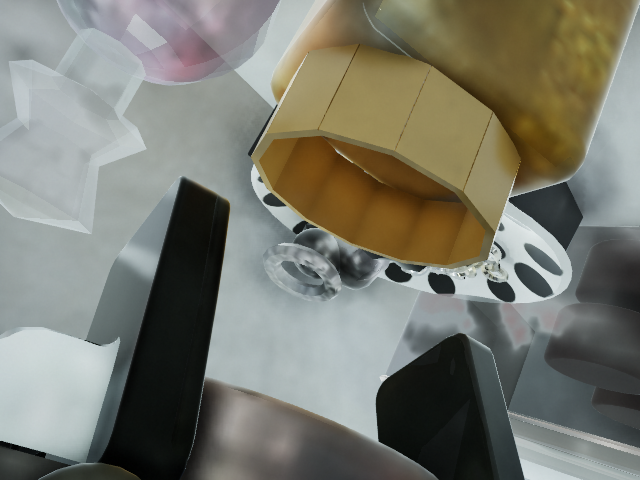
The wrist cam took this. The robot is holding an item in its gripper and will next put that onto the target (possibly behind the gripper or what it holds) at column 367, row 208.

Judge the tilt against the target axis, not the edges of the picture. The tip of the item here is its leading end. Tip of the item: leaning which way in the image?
Left
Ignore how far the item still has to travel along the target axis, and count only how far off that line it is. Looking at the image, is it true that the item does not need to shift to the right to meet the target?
Yes
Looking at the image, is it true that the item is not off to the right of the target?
No
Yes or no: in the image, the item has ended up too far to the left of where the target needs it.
No
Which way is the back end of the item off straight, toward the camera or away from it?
Toward the camera, by 8°.
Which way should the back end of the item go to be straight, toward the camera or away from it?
Away from the camera, by 8°.
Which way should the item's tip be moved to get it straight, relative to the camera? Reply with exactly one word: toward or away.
toward
